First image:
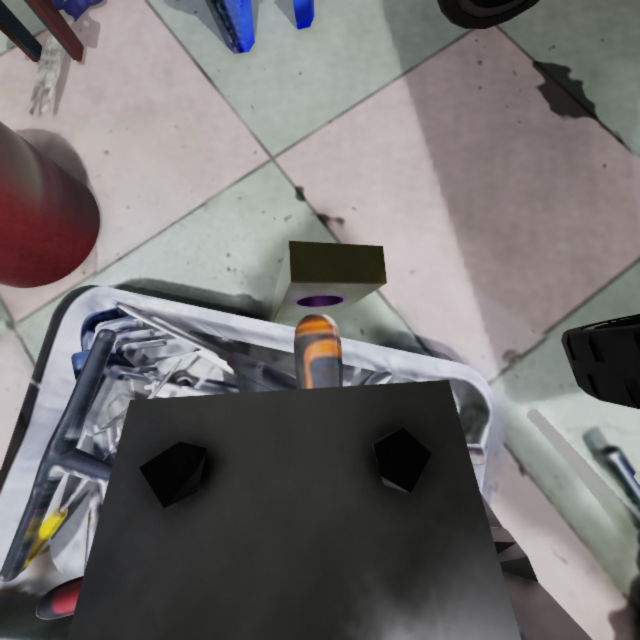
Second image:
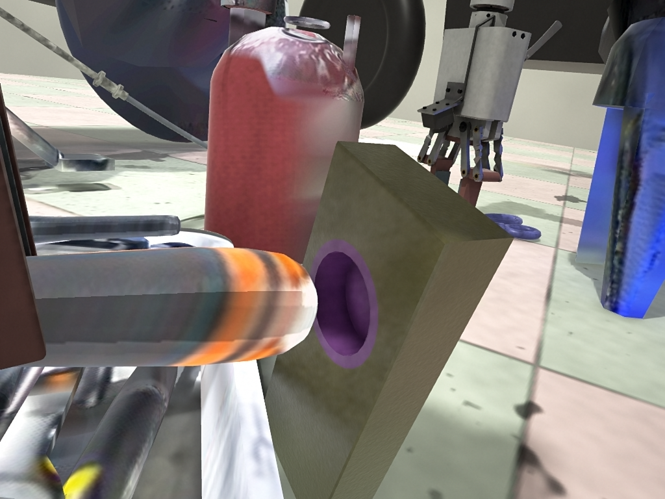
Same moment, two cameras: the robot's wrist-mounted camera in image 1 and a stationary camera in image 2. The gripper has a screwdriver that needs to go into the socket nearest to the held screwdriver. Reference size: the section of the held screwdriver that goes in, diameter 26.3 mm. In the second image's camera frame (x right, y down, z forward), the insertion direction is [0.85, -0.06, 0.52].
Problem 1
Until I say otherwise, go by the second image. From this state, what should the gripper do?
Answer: Swing the screwdriver's tail end 5 degrees toward the bottom of the picture and 3 degrees further from the camera, pivoting on its leading end. Shift the screwdriver 1.5 mm toward the bottom of the picture and 2.7 mm nearer to the camera. Then slide it straight in.
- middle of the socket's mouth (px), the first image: [320, 301]
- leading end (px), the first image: [315, 315]
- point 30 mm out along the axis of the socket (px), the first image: [323, 350]
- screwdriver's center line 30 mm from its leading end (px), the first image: [318, 365]
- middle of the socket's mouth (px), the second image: [339, 303]
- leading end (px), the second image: [307, 302]
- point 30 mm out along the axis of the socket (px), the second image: [234, 318]
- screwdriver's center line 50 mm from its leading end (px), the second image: [104, 308]
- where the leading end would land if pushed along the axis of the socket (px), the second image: [333, 298]
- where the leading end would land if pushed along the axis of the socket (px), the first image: [315, 301]
